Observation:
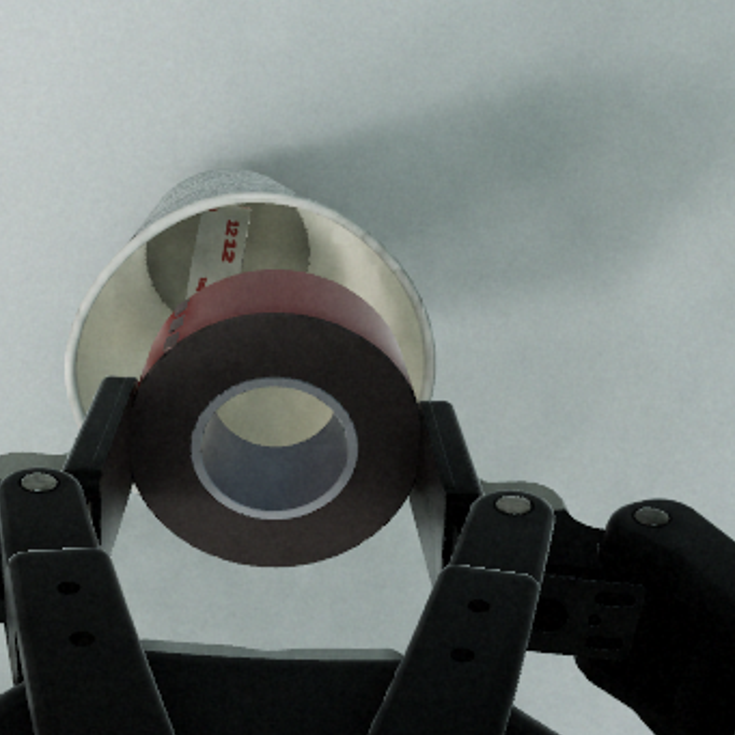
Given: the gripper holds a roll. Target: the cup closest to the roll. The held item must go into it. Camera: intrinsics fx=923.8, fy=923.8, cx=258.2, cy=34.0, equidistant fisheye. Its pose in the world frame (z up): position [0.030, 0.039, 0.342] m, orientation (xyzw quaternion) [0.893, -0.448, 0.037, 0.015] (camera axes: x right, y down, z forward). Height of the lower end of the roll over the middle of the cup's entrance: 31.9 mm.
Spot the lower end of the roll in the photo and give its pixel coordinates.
[274, 390]
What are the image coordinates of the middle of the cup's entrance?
[253, 374]
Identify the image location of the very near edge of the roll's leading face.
[245, 269]
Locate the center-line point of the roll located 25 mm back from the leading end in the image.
[273, 449]
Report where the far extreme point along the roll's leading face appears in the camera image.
[300, 499]
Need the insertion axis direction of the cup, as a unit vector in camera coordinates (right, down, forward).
[-0.08, 0.01, 1.00]
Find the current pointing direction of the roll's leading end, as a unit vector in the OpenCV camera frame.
[0.02, -0.05, 1.00]
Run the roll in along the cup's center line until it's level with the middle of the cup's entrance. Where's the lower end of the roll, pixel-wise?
[261, 341]
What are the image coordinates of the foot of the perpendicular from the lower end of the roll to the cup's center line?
[265, 428]
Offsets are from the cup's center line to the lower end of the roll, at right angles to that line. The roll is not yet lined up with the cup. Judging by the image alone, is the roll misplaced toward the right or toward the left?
Toward the right
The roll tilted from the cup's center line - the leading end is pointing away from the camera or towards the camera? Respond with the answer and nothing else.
Towards
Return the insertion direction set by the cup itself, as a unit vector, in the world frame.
[0.00, 0.00, -1.00]
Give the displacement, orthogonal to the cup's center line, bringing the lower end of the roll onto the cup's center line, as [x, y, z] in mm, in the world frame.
[-7.8, -3.6, 0.0]
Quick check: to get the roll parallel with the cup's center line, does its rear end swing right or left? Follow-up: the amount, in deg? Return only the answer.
Right, 6.5°
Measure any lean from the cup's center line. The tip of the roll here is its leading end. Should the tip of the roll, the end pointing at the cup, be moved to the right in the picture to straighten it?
No
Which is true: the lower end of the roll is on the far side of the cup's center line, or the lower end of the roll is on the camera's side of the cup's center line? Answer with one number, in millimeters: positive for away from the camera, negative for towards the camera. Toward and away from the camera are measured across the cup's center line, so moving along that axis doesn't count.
-7.8
